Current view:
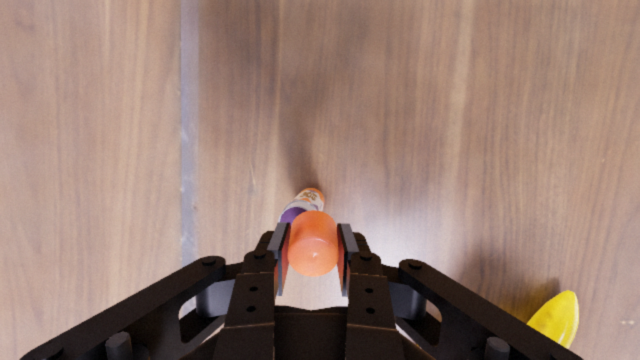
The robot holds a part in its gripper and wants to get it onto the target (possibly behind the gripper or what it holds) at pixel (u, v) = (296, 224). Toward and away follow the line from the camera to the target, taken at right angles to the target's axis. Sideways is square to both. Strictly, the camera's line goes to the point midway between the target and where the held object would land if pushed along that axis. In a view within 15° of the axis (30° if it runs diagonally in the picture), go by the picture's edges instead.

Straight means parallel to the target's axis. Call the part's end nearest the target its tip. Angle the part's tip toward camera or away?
away
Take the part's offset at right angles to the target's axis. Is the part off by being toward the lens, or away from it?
Toward the lens, 7 mm.
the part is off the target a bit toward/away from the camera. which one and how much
toward, 7 mm
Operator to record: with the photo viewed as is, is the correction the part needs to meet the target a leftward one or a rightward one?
Leftward
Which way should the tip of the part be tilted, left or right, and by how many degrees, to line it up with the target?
Right, 12 degrees
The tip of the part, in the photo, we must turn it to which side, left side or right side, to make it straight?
right
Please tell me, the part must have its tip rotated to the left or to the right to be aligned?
To the right.
